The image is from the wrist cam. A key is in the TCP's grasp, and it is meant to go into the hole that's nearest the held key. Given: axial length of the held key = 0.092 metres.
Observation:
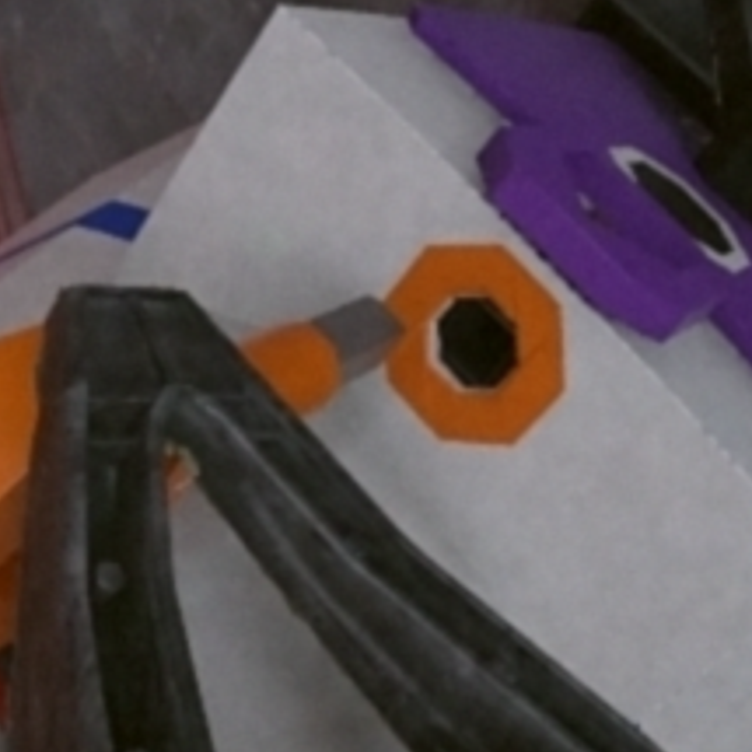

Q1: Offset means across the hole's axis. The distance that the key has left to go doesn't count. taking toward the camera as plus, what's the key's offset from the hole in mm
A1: -4 mm
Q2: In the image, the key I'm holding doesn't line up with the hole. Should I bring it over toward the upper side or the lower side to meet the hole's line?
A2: lower
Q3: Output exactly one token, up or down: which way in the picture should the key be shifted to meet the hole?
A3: down
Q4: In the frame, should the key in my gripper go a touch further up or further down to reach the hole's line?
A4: down
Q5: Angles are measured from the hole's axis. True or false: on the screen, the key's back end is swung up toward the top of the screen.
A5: False
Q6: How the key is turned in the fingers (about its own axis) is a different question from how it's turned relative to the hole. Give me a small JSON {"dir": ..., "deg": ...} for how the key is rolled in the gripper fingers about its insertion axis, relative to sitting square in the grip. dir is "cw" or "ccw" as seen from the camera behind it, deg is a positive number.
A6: {"dir": "ccw", "deg": 11}
